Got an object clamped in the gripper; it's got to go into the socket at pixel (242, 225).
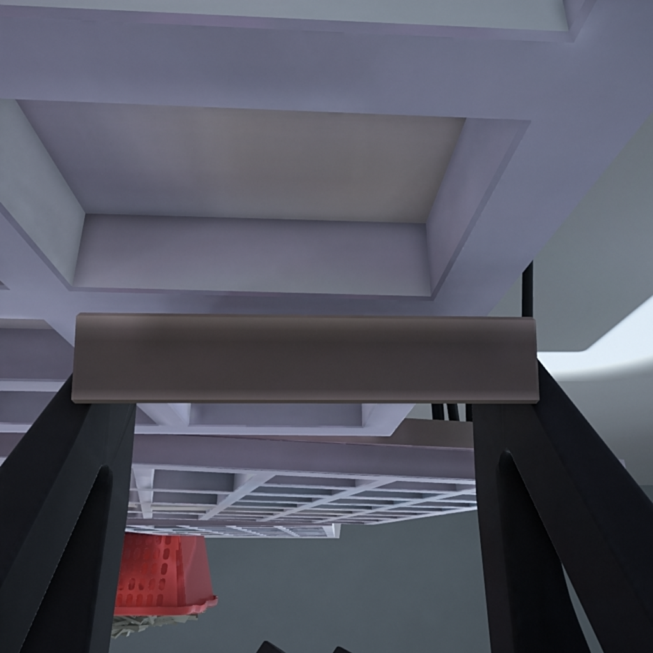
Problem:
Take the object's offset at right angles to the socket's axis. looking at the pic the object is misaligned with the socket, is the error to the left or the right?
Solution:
to the right
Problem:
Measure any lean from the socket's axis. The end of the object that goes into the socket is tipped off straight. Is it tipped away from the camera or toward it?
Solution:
toward
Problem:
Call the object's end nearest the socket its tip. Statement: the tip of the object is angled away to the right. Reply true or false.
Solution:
false
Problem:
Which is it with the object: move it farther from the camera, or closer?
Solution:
Move it closer to the camera, 15 mm.
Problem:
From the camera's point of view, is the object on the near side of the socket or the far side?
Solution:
The far side.
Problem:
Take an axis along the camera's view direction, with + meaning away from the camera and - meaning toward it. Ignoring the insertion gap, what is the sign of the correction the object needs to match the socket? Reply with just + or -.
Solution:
-
